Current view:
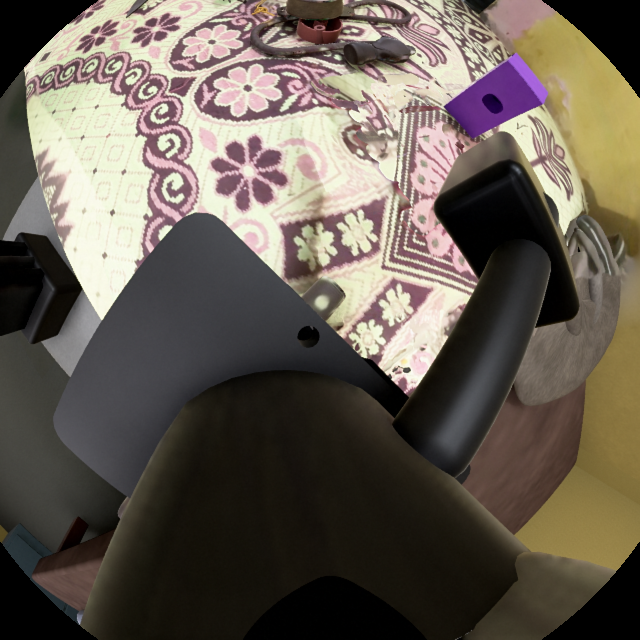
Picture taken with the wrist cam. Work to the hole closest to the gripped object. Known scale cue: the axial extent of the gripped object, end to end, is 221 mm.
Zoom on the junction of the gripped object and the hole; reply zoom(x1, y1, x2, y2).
zoom(270, 40, 590, 360)
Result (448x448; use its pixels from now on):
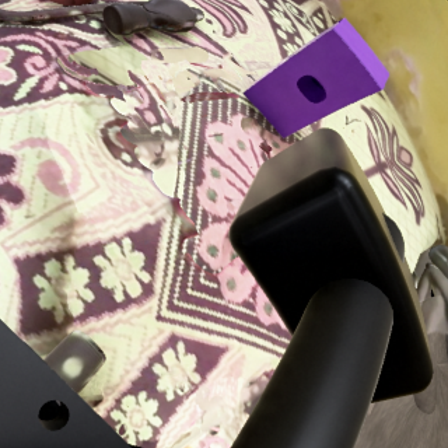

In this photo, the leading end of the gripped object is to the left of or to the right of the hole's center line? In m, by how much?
Left, 0.0047 m

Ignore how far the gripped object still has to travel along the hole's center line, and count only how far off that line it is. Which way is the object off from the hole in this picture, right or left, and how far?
Left, 4.7 mm

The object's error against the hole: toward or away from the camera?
Away

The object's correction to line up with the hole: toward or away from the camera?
Toward
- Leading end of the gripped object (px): (90, 344)
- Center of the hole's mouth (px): (311, 89)
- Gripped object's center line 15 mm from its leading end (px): (66, 370)
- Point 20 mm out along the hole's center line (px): (302, 100)
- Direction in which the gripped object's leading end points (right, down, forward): [0.66, -0.73, 0.16]
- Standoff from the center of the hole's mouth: 0.2220 m
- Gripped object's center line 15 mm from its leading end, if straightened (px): (68, 372)
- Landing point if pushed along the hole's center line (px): (295, 96)
